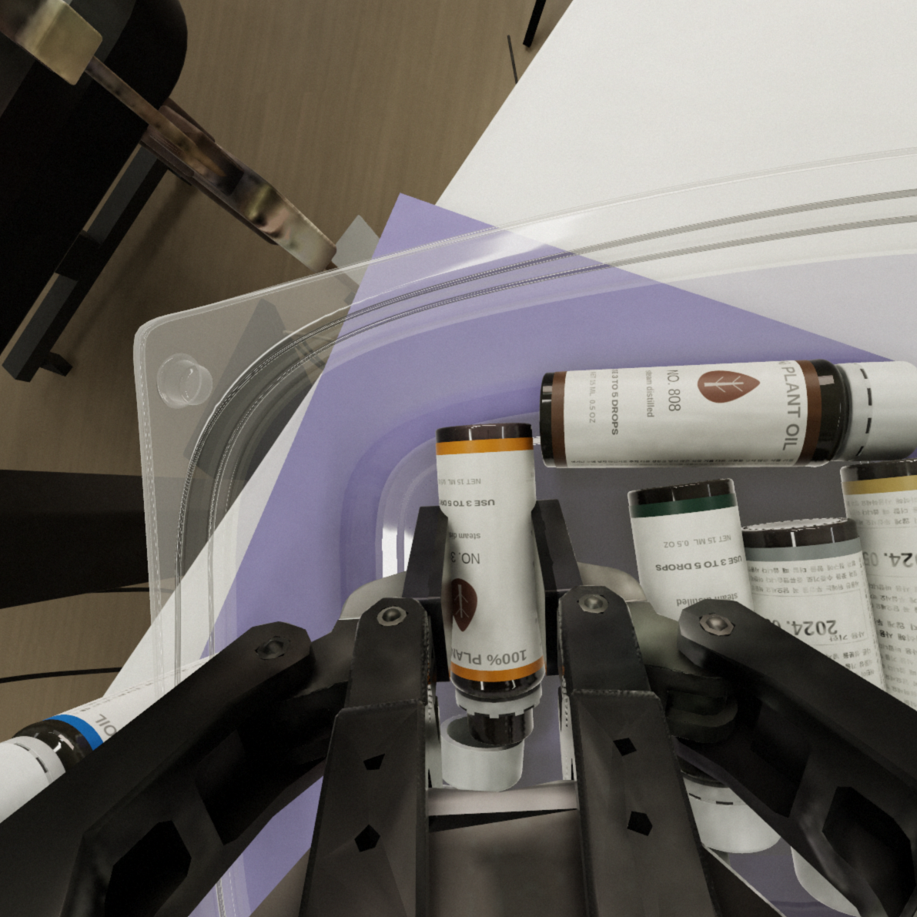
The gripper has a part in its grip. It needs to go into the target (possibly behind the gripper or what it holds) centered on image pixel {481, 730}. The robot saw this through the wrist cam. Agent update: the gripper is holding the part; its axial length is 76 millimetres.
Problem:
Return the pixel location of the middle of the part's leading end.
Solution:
(500, 728)
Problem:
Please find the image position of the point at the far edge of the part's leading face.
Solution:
(500, 712)
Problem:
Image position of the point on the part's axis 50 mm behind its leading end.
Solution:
(489, 530)
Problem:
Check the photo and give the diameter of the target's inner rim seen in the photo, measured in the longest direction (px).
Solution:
71 px
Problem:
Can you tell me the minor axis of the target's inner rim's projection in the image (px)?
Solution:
32 px
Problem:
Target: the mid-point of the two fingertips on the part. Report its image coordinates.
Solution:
(490, 535)
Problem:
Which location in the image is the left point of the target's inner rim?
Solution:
(446, 727)
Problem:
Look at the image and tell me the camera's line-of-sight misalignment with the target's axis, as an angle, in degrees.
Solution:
66°
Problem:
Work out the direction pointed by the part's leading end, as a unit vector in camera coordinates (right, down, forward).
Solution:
[0.06, 1.00, 0.05]
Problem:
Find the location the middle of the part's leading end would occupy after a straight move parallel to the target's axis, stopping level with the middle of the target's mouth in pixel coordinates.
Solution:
(500, 733)
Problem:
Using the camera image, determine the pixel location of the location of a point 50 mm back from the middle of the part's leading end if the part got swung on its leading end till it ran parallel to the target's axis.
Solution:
(513, 529)
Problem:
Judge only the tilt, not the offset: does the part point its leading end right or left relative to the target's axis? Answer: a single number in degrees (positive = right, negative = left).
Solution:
7
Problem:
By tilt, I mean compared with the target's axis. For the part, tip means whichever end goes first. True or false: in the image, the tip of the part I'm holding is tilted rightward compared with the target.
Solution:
True
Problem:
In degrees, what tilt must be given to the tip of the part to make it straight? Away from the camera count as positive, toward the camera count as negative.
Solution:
-4°
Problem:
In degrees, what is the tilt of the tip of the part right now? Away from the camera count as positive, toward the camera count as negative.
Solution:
+4°
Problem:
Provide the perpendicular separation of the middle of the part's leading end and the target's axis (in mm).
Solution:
5 mm
